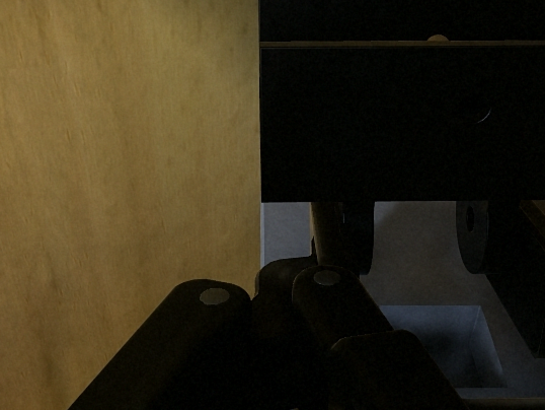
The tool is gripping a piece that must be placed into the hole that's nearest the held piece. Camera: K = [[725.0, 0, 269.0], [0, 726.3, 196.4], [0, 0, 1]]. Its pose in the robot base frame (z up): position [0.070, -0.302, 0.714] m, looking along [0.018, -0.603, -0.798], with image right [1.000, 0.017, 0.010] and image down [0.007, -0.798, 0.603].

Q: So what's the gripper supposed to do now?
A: Swing the piece's back end 2° right and 5° towards the camera, pivoting on its leading end. Shift the piece 4.2 mm right and 7.4 mm towards the camera. Then push it straight in.

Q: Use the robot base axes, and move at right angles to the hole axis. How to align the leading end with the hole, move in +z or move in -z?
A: +z

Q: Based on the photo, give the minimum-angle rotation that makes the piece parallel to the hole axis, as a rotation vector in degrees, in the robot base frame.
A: [5, 0, -1]

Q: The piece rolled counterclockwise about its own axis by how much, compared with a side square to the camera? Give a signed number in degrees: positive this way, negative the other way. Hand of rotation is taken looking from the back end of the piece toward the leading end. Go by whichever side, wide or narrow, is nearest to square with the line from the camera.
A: +15

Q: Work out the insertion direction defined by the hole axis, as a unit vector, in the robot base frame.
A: [0.00, -1.00, 0.00]

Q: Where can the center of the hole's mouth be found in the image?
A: (415, 344)

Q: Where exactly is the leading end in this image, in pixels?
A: (412, 263)

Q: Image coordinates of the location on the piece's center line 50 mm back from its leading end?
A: (439, 54)

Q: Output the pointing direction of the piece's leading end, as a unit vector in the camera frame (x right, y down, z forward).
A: [0.00, 0.85, 0.52]

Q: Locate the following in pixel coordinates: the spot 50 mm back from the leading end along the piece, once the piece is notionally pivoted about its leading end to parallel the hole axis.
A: (448, 65)

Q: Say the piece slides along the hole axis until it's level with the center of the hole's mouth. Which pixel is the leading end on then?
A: (402, 318)
